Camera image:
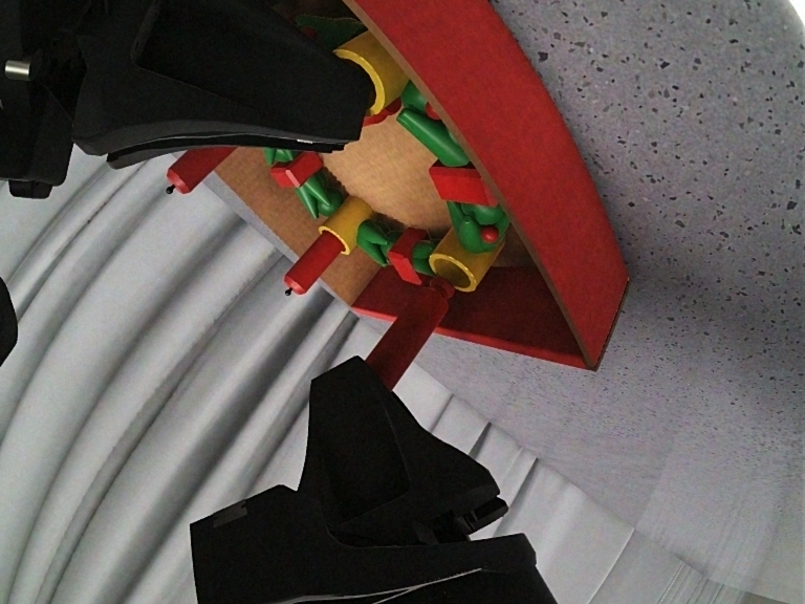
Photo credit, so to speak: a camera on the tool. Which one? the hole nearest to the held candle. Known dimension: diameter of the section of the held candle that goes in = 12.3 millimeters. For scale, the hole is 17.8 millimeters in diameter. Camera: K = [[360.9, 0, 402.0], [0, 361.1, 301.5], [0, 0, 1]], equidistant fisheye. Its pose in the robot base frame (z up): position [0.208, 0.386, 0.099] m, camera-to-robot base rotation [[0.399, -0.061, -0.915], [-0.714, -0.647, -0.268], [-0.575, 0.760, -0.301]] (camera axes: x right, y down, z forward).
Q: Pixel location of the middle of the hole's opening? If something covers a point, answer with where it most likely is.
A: (451, 273)
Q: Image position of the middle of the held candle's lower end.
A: (444, 284)
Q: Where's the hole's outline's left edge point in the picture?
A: (434, 260)
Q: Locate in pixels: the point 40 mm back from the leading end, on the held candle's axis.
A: (395, 352)
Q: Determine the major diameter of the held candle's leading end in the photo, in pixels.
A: 27 px
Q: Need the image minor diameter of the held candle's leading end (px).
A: 14 px
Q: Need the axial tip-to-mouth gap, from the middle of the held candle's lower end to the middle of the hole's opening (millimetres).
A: 1.2 mm
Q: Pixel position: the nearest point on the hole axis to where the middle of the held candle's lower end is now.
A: (450, 275)
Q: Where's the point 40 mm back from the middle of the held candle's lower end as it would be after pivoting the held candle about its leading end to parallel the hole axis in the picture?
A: (393, 355)
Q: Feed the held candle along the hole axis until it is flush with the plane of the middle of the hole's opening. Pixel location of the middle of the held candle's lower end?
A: (445, 282)
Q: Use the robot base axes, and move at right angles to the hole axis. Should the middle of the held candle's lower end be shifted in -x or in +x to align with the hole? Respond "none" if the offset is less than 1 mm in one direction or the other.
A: +x
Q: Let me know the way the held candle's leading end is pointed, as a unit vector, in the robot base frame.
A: [-0.13, -0.05, -0.99]
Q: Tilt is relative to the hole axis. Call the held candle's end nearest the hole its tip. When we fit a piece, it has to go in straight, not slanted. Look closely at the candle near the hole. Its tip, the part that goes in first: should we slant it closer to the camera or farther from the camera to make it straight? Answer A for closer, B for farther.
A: A
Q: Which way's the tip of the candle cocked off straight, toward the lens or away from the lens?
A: Away
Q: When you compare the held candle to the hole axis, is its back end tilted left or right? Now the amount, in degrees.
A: 0°
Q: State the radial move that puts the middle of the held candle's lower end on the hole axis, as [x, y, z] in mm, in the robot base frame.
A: [11.0, 4.1, 0.0]
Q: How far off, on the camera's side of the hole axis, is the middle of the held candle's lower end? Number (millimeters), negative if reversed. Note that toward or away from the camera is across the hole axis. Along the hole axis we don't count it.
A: -11.7
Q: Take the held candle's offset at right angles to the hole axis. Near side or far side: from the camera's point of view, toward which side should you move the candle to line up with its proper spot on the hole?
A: Near side
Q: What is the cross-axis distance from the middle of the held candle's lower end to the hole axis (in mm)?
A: 11.7 mm
